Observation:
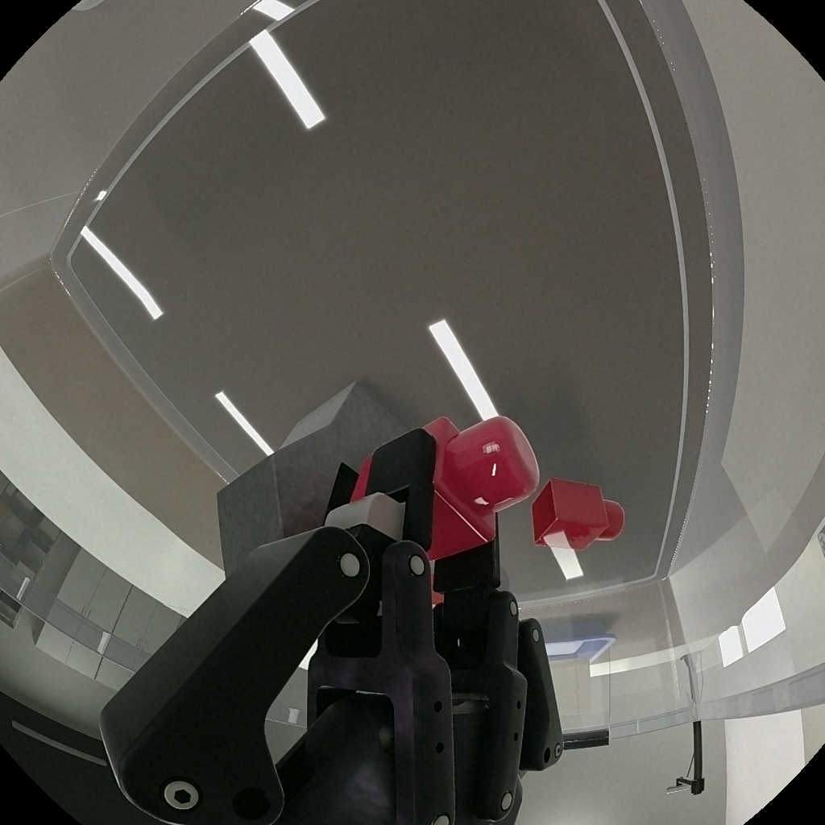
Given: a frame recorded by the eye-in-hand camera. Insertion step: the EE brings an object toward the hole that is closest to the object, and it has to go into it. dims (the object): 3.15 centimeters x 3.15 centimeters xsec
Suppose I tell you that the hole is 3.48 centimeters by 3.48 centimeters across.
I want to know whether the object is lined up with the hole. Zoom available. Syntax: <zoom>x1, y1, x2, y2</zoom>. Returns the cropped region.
<zoom>160, 350, 560, 750</zoom>
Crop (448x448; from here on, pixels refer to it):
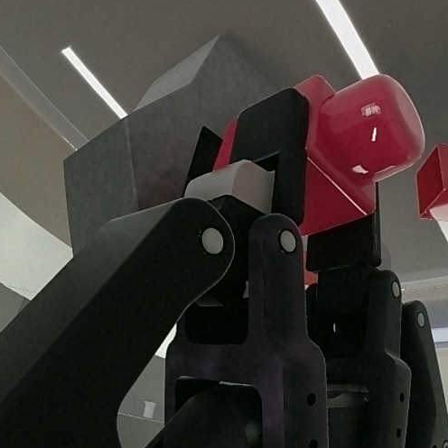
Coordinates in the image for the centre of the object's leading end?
(251, 183)
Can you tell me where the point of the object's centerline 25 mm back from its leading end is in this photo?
(312, 157)
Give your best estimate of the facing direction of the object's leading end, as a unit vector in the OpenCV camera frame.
[-0.76, 0.46, 0.46]
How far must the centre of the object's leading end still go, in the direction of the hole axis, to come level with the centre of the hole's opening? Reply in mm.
15 mm
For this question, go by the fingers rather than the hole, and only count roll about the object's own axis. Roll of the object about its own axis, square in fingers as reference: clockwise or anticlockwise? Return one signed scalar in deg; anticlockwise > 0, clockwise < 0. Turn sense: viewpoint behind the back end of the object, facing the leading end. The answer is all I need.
-10
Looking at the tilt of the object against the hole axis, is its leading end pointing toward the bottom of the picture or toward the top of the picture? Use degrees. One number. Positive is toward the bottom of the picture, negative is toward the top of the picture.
+2
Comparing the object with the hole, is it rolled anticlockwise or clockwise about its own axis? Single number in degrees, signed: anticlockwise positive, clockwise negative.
-7
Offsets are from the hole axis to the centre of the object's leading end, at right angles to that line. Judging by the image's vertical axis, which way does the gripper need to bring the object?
Up
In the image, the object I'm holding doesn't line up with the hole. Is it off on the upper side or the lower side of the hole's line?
lower
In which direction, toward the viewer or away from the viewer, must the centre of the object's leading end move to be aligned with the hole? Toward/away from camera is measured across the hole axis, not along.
away
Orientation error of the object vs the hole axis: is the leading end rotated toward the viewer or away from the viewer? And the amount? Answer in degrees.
2° toward
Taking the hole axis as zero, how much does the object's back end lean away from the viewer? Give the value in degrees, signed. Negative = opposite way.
+2
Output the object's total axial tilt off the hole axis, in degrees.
3
